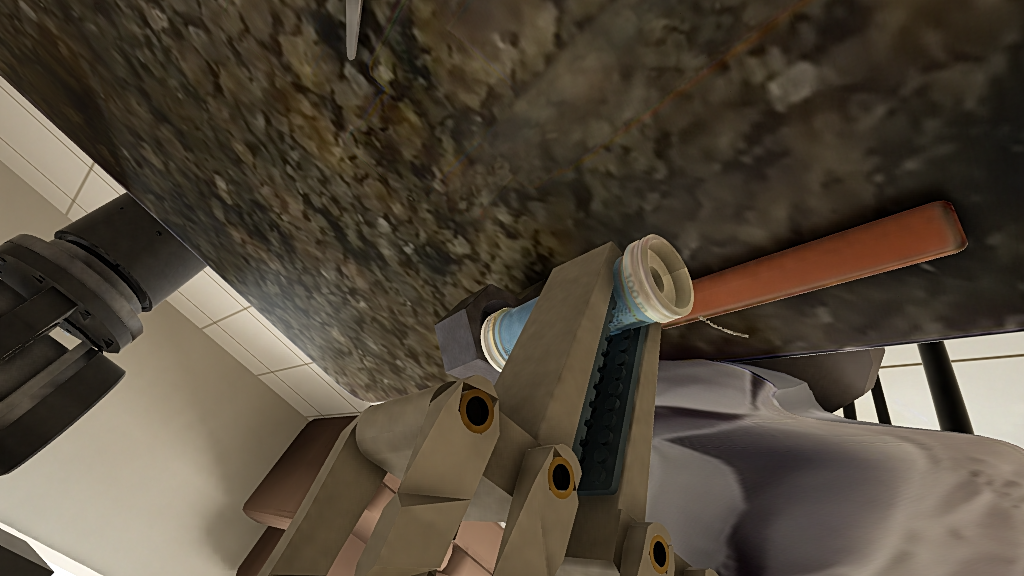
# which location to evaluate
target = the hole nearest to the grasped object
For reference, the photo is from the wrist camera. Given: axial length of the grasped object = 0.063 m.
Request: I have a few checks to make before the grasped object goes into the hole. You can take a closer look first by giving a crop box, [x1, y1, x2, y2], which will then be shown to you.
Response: [340, 186, 730, 576]
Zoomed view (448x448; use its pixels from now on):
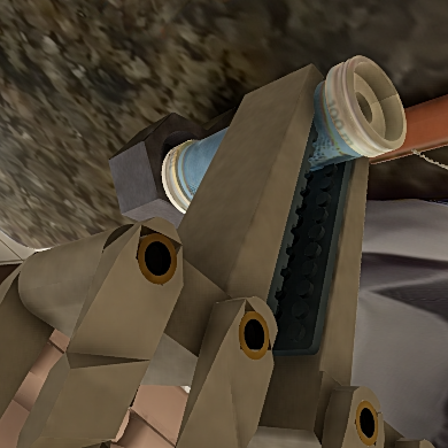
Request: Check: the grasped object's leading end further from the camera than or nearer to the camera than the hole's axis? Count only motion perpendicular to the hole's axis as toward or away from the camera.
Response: nearer
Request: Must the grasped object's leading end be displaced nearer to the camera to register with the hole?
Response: no
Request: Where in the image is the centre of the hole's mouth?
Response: x=188, y=164
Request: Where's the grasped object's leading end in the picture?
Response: x=189, y=180
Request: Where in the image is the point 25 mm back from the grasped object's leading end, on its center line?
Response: x=253, y=154
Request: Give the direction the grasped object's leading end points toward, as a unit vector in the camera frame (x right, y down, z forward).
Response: [-0.64, 0.34, 0.68]
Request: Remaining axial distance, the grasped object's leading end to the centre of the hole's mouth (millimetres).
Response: 11.8 mm
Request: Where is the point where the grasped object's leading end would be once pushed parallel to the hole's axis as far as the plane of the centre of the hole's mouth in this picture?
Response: x=164, y=191
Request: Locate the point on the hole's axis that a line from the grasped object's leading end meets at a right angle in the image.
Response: x=213, y=152
